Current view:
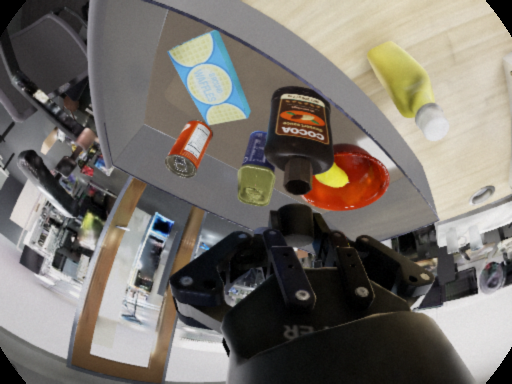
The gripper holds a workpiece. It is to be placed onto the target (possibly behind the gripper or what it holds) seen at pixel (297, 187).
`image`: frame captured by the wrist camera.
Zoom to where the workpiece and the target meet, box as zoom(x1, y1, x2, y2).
zoom(240, 160, 340, 260)
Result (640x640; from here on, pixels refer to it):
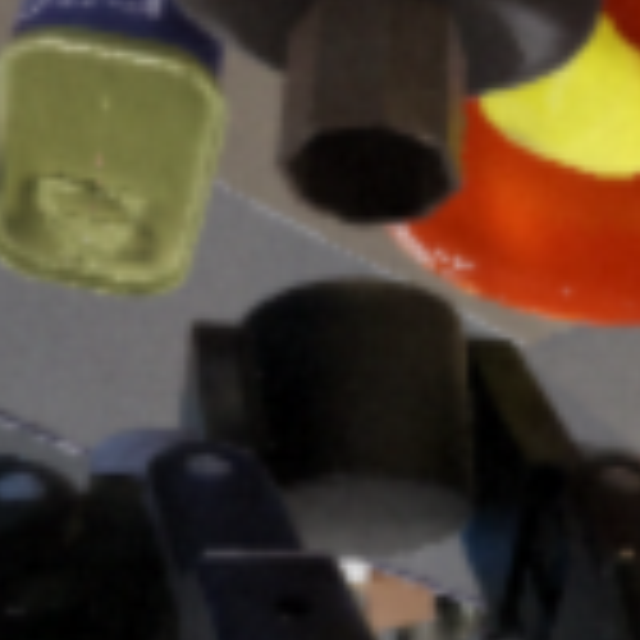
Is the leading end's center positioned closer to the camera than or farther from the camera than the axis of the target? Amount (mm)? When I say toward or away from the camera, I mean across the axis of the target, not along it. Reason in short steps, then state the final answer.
Leading end at [348, 336], target at [369, 176]
Gap along the axis ≈ 19.3 mm
Pushed straight on, it lands at [358, 213]
Its miss has a component of 38.6 px farther from the camera
Scale that way ≈ 4.2 px/mm
Offset = 38.6 / 4.2 = 9.2 mm
Answer: Farther, 9.2 mm
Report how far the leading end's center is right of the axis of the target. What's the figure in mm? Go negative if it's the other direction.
-1.1
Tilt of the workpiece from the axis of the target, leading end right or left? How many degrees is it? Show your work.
Leading end at [348, 336]
20 mm back along its center line: [352, 477]
If it were straight, that would be at [334, 477]
The difference has a component of 18.6 px right
At about 8.05 px/mm, that's 18.6 / 8.05 = 2.3 mm
Its rear end leans asin(2.3 / 20) = 7° that way, so its leading end points left
Answer: Left, 7°
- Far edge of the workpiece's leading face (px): [343, 388]
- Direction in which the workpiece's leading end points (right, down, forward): [0.06, -0.82, 0.57]
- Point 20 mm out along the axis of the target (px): [359, 306]
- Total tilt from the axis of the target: 7°
